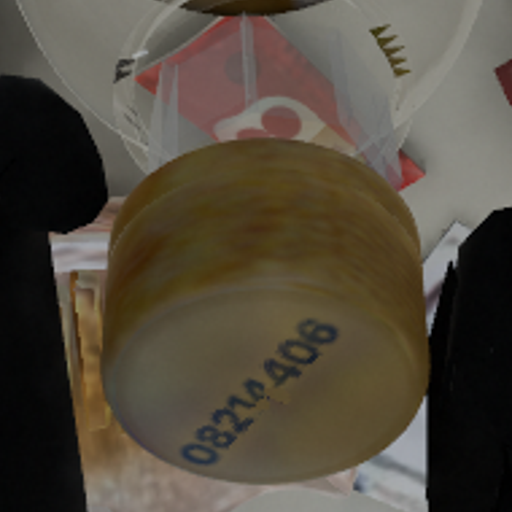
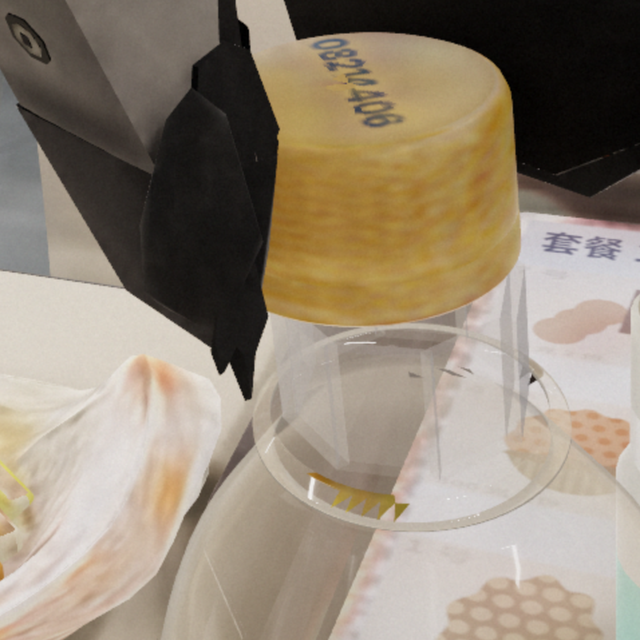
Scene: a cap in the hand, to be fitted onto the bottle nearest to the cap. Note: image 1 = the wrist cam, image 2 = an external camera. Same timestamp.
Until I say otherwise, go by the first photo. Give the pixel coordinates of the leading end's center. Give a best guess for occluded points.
(265, 255)

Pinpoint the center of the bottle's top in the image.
(275, 203)

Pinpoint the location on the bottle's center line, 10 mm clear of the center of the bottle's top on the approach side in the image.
(280, 277)

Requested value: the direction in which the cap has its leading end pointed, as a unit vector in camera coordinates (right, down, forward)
[-0.04, -0.74, 0.67]

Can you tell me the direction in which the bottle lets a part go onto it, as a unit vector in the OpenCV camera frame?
[-0.08, -0.72, 0.69]

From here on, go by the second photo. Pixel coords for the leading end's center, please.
(361, 246)

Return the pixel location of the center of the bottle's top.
(396, 283)

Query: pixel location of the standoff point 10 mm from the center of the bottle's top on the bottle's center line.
(390, 190)

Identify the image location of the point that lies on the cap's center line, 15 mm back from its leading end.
(350, 105)

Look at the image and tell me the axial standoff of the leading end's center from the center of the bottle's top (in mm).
1.5 mm

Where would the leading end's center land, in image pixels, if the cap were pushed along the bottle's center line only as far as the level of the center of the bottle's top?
(362, 259)

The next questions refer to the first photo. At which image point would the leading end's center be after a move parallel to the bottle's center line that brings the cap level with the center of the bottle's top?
(265, 244)

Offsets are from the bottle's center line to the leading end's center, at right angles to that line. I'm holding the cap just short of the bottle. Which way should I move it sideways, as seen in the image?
Right.

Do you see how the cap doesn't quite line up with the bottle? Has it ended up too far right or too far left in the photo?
It's ended up too far left.

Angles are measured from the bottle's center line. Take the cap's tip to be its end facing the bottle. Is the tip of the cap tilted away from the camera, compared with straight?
No

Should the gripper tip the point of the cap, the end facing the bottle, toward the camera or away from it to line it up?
Away from it

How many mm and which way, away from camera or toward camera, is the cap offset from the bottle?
5.1 mm away from the camera.

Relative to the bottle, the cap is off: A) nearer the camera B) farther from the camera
B

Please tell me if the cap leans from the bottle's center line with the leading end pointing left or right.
Right
